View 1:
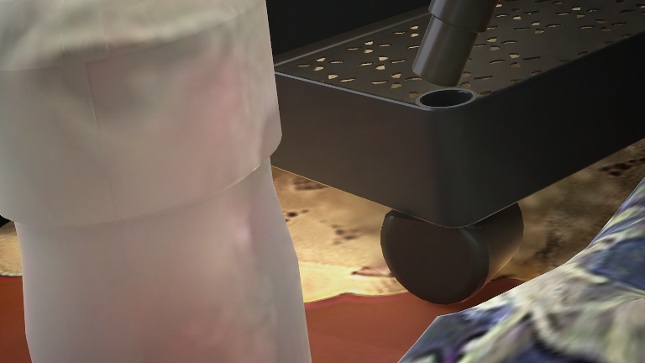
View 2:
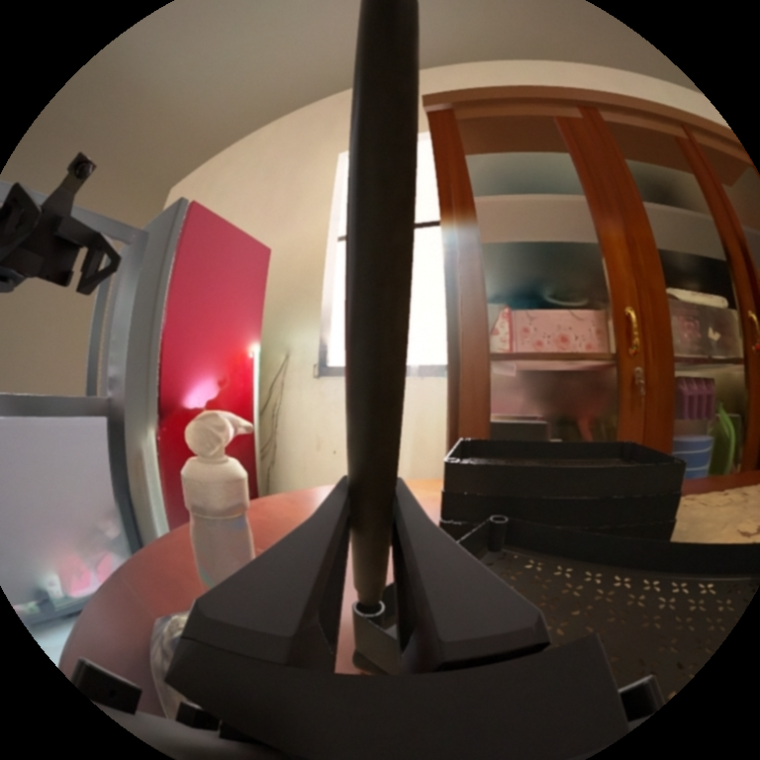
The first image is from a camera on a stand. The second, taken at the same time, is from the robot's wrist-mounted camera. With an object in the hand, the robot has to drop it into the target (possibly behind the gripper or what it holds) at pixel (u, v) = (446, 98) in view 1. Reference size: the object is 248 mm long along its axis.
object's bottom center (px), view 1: x=434, y=77
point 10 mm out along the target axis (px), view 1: x=443, y=63
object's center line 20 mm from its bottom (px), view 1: x=461, y=10
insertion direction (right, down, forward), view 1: [0.13, 0.92, 0.37]
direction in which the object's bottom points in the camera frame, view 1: [-0.32, 0.86, 0.39]
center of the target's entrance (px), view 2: x=368, y=606
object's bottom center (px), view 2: x=369, y=595
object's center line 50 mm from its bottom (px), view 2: x=370, y=550
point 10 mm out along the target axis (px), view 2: x=369, y=594
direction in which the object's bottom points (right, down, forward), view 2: [-0.03, 0.91, 0.40]
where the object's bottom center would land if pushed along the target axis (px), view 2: x=369, y=603
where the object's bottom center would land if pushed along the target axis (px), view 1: x=436, y=98
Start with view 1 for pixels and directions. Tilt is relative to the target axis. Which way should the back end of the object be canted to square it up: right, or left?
It should be canted left.
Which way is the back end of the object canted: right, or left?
It's canted right.
